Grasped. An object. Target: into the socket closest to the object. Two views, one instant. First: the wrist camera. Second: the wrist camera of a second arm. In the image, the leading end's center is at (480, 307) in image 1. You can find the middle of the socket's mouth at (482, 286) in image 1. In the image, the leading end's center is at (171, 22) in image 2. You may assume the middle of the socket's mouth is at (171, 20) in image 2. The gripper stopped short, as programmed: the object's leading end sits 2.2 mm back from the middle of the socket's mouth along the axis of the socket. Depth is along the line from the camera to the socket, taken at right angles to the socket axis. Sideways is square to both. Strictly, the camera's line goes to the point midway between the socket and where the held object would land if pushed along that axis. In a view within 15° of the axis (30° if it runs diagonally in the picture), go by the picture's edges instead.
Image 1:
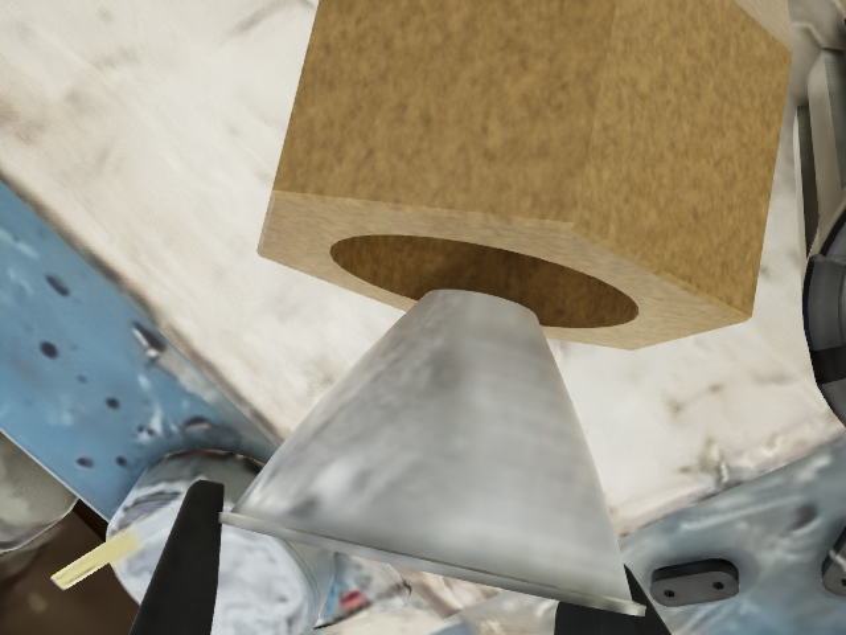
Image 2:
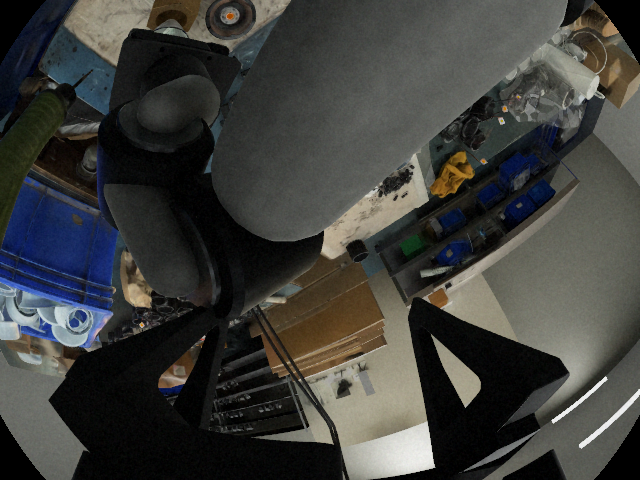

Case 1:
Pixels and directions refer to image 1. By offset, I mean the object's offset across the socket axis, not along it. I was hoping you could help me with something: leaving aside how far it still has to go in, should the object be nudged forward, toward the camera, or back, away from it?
forward

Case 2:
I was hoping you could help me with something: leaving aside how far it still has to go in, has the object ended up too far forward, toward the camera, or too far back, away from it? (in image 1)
back

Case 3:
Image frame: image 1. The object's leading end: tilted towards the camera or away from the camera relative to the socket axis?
Away

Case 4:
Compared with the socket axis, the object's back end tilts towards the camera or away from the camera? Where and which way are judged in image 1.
Towards
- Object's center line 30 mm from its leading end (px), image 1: (428, 557)
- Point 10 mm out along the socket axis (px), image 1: (465, 367)
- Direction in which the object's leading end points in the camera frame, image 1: [0.21, -0.95, 0.21]
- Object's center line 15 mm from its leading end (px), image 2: (169, 31)
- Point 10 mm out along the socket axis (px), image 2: (169, 26)
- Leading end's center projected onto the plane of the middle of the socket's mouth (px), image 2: (171, 21)
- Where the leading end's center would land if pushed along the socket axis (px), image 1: (484, 289)
